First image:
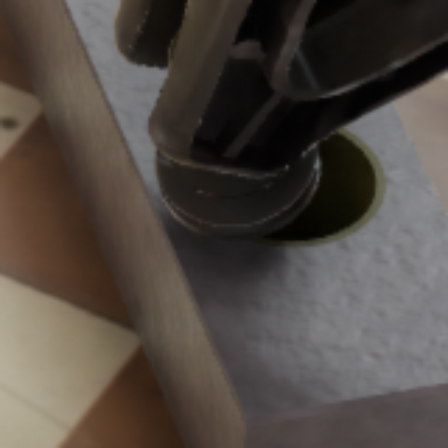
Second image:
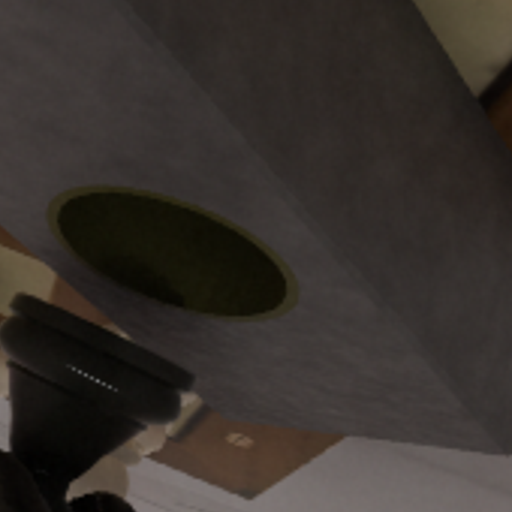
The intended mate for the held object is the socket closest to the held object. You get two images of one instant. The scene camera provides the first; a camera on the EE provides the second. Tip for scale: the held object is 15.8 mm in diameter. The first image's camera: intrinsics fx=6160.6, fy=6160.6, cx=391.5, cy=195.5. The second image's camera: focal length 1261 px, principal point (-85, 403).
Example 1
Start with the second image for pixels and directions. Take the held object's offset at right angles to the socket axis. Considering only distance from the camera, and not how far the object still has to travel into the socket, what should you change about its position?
Move it closer to the camera
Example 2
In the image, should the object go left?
No
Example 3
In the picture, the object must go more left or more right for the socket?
More right
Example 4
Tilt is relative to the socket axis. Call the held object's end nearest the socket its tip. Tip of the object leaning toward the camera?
Yes
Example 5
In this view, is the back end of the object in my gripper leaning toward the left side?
Yes
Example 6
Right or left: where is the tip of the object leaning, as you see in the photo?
right
